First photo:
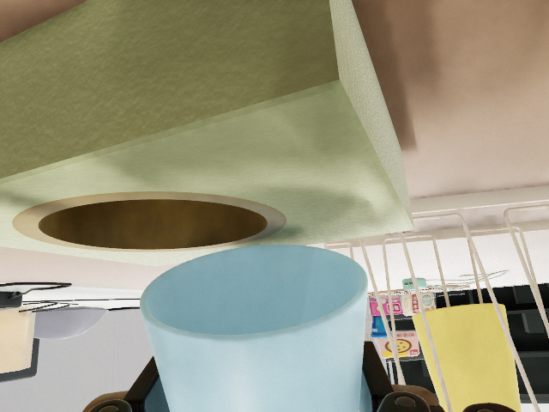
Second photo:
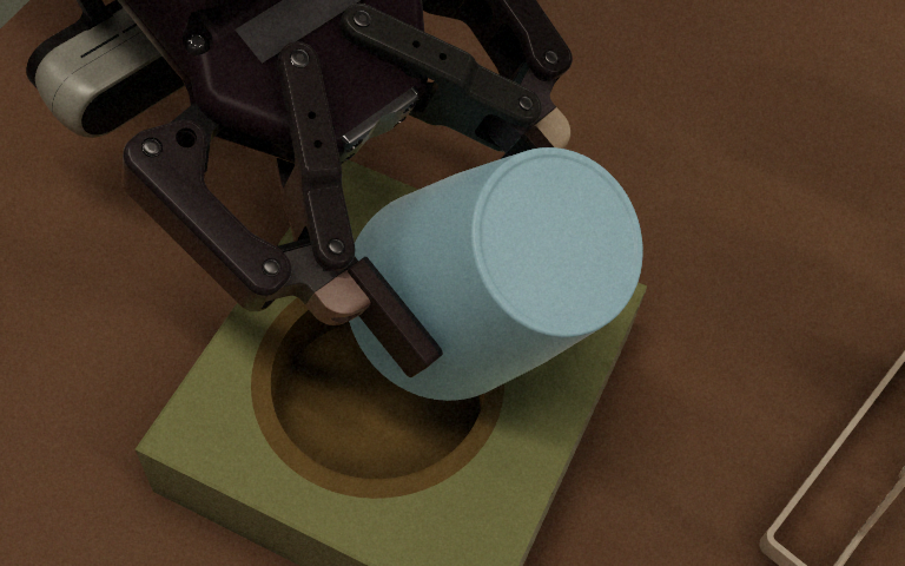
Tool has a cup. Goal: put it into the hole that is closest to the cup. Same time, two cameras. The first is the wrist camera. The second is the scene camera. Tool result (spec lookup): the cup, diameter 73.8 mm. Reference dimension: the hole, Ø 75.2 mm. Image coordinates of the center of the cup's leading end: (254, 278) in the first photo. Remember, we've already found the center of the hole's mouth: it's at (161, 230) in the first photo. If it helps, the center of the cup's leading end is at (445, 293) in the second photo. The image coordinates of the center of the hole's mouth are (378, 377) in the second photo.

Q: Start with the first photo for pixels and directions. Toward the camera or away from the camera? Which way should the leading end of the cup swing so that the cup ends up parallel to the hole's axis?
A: Away
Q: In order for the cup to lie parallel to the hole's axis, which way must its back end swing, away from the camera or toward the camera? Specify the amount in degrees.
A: Toward, 27 degrees
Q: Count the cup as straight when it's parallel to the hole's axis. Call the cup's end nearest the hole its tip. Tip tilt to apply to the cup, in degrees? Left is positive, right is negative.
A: -6°
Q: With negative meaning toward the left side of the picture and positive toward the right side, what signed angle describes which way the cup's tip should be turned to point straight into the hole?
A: +6°
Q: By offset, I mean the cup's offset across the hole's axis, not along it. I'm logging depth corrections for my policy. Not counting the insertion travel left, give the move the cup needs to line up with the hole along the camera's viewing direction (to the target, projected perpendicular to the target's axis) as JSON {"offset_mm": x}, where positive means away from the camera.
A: {"offset_mm": 8.0}
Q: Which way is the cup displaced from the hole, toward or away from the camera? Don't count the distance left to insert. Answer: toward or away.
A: toward
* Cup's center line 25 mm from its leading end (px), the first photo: (261, 346)
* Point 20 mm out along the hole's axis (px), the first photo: (160, 288)
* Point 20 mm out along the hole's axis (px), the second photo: (379, 349)
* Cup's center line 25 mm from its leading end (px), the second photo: (474, 280)
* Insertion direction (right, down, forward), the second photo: [-0.06, 0.53, 0.84]
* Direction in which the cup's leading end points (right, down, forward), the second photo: [-0.38, 0.18, 0.91]
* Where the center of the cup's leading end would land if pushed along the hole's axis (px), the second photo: (442, 321)
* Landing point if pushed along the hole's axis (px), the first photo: (251, 222)
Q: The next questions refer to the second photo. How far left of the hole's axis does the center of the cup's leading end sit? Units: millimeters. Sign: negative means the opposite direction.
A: -21.4
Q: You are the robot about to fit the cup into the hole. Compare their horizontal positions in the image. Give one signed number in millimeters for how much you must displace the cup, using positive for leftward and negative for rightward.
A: +21.4 mm
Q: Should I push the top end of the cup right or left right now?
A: Left
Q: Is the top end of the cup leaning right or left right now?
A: Right
